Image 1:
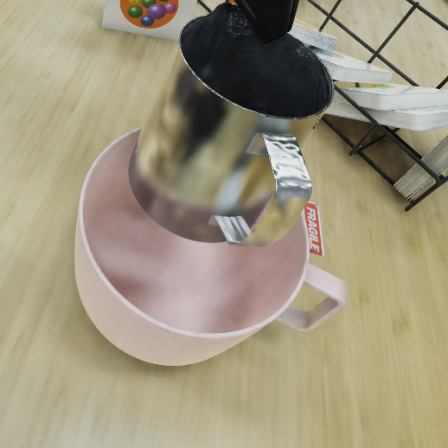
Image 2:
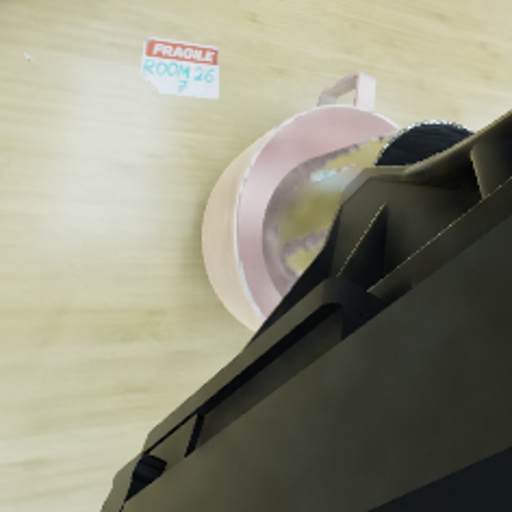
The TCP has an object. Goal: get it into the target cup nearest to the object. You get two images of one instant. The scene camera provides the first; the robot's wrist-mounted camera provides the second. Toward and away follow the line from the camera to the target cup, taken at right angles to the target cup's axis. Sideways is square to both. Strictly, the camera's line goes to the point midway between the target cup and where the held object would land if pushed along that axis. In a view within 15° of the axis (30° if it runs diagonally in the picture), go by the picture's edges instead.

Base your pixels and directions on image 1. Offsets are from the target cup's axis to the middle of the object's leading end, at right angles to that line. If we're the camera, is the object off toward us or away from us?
away from us

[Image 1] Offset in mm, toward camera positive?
-12.1 mm

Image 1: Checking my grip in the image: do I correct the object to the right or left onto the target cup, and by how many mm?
Right, 8.5 mm

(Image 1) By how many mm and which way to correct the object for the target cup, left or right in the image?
8.5 mm right

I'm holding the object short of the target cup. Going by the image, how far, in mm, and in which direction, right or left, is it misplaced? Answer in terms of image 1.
8.5 mm, left

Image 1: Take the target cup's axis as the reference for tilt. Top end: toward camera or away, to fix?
toward

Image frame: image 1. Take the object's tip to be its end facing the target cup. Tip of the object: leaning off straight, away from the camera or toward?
Toward

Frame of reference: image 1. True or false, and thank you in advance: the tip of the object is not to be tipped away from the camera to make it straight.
False
